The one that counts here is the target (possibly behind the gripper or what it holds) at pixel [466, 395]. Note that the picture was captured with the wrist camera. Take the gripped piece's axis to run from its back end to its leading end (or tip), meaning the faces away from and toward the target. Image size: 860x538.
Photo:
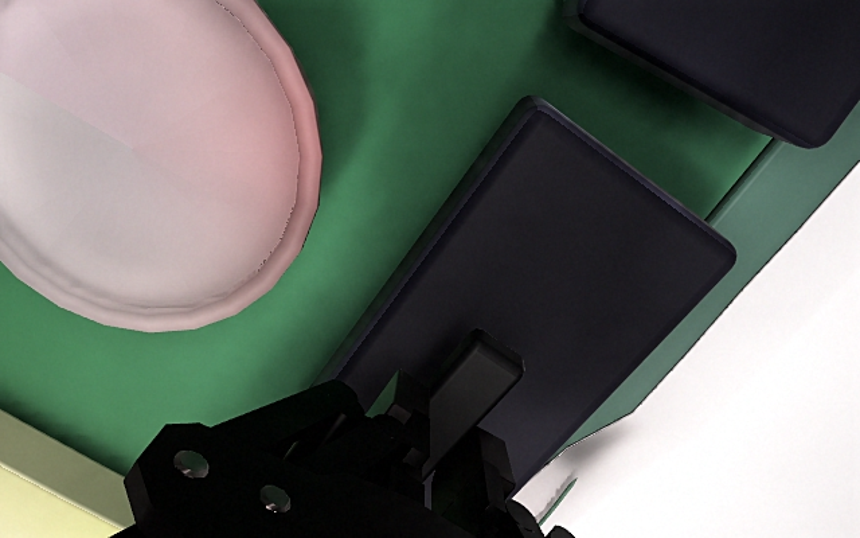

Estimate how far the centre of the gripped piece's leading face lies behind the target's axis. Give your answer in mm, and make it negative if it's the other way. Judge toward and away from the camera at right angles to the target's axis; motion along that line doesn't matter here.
-4.0
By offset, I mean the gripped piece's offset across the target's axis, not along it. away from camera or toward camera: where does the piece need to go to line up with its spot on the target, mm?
away from camera, 4.0 mm
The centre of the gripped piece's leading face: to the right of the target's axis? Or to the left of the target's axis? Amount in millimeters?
8.0 mm left
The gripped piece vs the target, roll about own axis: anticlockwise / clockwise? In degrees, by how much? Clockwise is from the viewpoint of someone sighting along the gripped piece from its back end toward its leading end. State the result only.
1° clockwise
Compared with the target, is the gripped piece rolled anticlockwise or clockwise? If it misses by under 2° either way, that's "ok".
ok
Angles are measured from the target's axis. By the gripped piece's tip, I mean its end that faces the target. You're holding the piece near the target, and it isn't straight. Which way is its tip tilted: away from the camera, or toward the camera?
toward
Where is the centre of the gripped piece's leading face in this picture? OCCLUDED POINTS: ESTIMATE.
(431, 416)
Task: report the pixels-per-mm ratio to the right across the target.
3.9
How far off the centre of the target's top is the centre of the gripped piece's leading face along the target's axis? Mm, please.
17.1 mm
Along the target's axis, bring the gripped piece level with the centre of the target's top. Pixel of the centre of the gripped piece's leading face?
(436, 379)
